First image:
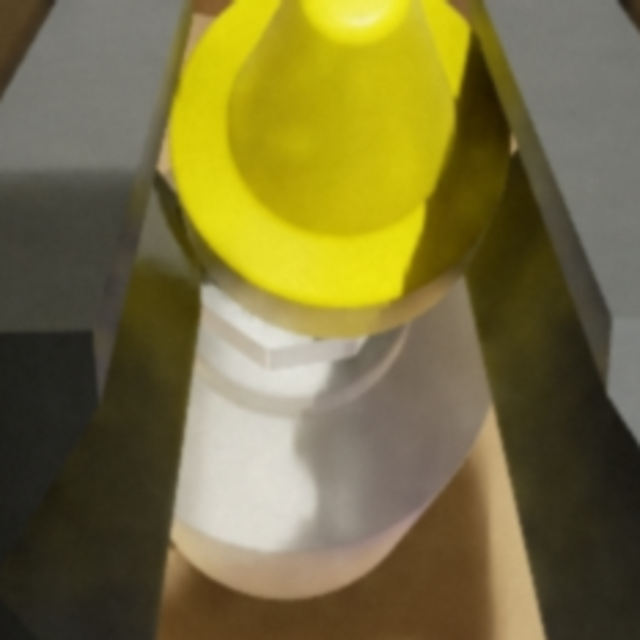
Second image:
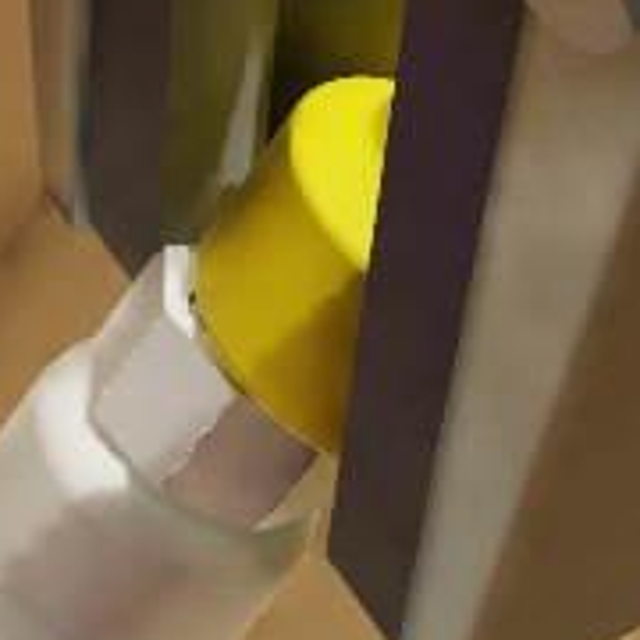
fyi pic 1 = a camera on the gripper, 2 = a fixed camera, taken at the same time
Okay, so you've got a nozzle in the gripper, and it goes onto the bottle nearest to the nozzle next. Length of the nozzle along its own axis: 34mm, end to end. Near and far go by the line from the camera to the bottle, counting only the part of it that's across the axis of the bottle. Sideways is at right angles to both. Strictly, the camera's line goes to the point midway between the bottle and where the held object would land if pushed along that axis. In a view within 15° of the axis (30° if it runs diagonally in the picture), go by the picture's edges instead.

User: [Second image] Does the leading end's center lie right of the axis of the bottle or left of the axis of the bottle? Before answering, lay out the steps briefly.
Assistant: Leading end at (347, 353), bottle at (282, 325)
Gap along the axis ≈ 0.5 mm
Pushed straight on, it lands at (343, 359)
Its miss has a component of 69.3 px right
Scale that way ≈ 18.55 px/mm
Offset = 69.3 / 18.55 = 3.7 mm
=> right
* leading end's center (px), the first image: (335, 186)
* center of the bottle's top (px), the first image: (293, 231)
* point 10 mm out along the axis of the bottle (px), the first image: (294, 189)
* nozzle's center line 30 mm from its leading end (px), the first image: (352, 14)
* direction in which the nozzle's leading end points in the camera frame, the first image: [-0.01, 0.01, 1.00]
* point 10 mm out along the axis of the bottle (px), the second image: (380, 196)
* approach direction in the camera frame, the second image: [-0.53, 0.62, 0.58]
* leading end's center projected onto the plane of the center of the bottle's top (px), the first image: (335, 188)
